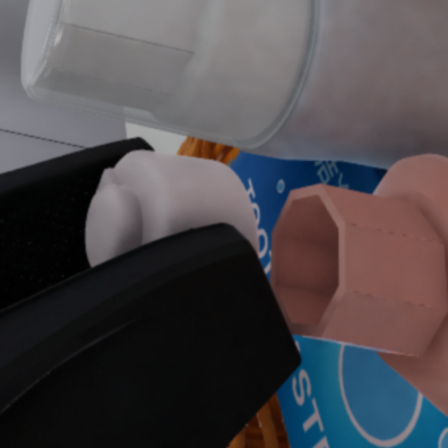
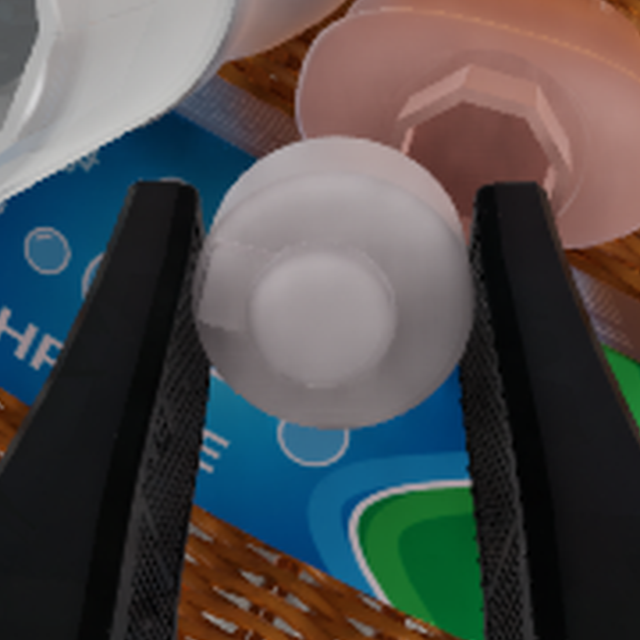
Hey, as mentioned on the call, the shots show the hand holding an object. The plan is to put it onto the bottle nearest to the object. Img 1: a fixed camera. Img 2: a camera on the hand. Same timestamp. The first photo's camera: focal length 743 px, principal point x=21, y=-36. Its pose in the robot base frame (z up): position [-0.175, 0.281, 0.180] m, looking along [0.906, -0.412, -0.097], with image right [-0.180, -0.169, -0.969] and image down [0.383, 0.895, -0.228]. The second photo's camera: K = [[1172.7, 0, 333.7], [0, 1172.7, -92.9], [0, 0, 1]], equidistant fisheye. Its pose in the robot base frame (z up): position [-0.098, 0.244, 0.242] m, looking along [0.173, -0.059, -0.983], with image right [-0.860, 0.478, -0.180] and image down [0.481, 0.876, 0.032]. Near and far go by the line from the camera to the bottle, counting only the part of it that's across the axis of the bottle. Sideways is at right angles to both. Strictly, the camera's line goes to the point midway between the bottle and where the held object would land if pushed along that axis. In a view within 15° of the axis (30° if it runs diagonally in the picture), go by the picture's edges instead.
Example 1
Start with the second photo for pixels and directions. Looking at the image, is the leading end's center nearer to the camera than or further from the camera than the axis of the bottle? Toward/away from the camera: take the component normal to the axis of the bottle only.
further
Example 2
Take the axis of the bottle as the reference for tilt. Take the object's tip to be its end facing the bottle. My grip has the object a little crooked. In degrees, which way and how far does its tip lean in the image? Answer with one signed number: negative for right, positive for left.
8°
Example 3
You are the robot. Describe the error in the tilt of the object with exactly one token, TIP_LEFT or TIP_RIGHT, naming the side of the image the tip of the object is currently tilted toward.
TIP_LEFT
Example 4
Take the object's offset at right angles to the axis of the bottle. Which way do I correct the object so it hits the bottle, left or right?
right
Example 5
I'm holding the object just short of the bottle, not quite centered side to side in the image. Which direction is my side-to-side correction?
Rightward.
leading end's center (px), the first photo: x=214, y=247
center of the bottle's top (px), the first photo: x=304, y=259
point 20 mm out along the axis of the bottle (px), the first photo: x=163, y=230
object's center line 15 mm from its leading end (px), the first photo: x=123, y=236
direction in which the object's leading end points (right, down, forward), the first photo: [0.95, 0.19, 0.24]
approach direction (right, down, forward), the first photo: [0.97, 0.23, 0.10]
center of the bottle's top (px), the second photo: x=473, y=183
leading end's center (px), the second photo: x=337, y=255
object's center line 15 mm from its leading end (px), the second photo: x=332, y=312
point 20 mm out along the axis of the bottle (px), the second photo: x=458, y=243
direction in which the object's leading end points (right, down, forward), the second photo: [0.03, -0.05, 1.00]
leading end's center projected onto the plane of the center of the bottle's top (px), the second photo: x=348, y=235
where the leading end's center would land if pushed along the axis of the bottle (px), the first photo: x=255, y=255
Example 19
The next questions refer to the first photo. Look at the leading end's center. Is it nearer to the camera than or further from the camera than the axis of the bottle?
further
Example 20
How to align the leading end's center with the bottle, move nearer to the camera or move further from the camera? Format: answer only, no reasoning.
nearer
